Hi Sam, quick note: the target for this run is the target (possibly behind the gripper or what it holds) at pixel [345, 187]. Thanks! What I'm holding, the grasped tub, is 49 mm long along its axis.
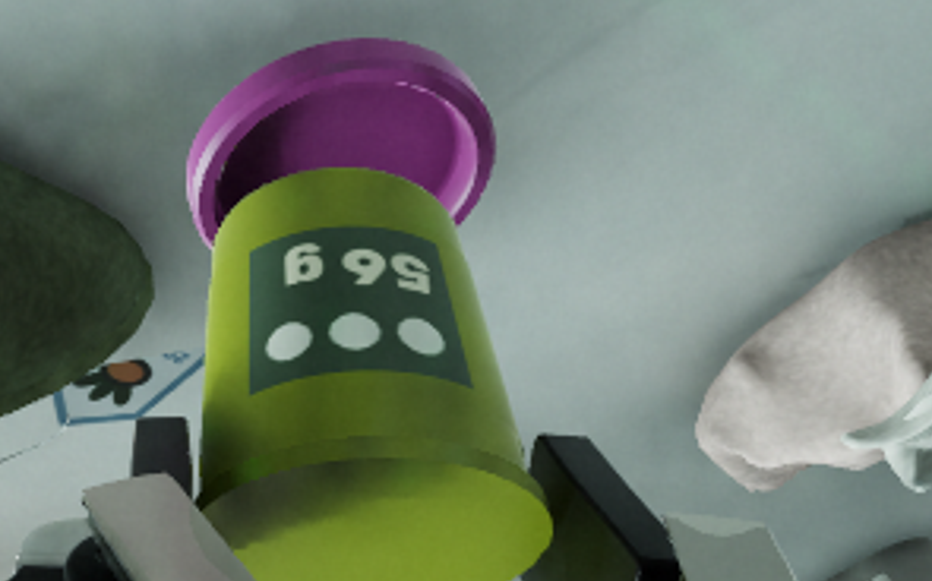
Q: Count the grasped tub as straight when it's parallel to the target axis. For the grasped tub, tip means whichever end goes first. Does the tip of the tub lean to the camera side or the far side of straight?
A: It leans to the camera side, by 1.6°.
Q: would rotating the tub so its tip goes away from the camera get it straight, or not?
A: yes
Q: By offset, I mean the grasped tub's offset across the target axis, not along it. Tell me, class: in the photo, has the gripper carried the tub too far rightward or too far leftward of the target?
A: It has carried it too far leftward.
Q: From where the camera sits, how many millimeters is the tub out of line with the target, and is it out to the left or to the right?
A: 4.4 mm, to the left
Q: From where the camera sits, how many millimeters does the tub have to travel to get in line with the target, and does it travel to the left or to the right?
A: 4.4 mm, to the right
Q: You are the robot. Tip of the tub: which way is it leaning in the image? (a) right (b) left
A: a
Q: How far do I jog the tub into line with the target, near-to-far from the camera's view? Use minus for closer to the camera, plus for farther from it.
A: +3.9 mm
